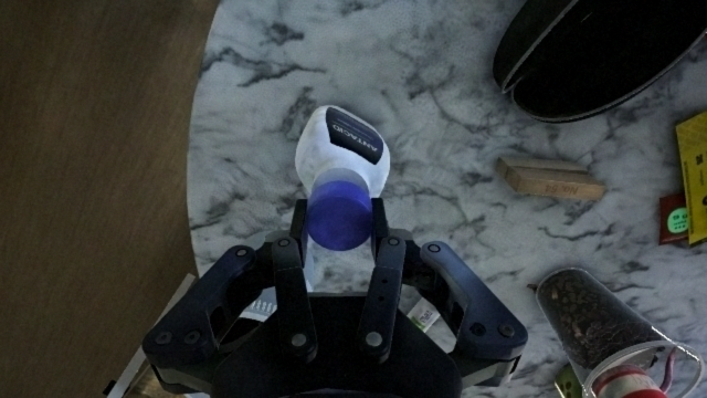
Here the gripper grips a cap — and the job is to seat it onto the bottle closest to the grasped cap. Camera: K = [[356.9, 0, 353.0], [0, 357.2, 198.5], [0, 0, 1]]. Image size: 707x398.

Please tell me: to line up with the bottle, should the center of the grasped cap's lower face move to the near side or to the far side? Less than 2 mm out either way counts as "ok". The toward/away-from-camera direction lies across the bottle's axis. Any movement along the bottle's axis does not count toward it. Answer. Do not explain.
Near side
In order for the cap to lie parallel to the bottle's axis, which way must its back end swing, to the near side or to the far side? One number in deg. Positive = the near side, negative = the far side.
+5
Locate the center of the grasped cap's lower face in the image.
[340, 209]
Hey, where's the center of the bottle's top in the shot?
[340, 195]
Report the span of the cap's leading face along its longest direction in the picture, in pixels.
66 px
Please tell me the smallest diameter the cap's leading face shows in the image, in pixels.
56 px
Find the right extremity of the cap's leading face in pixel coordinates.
[373, 211]
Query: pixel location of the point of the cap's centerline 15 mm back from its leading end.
[339, 224]
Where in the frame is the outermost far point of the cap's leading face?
[338, 236]
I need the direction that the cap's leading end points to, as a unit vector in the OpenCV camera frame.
[-0.02, -0.52, 0.85]
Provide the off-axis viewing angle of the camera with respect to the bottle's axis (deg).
26°
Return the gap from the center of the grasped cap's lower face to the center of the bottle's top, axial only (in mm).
7 mm
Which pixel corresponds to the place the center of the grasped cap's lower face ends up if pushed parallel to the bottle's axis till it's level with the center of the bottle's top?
[340, 204]
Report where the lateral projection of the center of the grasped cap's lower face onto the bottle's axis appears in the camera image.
[339, 200]
